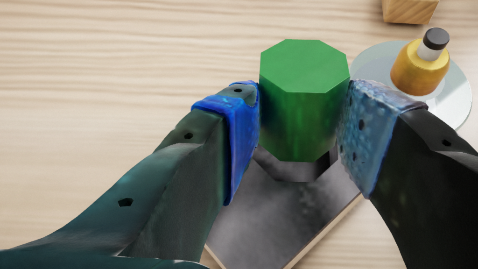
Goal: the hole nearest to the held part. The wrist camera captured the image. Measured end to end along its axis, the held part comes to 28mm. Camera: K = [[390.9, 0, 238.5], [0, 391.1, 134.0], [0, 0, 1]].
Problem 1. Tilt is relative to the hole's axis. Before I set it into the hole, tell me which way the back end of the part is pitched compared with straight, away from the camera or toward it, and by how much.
Away from the camera by 15°
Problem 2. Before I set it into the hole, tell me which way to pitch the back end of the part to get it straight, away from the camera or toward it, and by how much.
Toward the camera by 15°
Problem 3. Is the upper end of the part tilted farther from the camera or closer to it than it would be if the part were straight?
farther
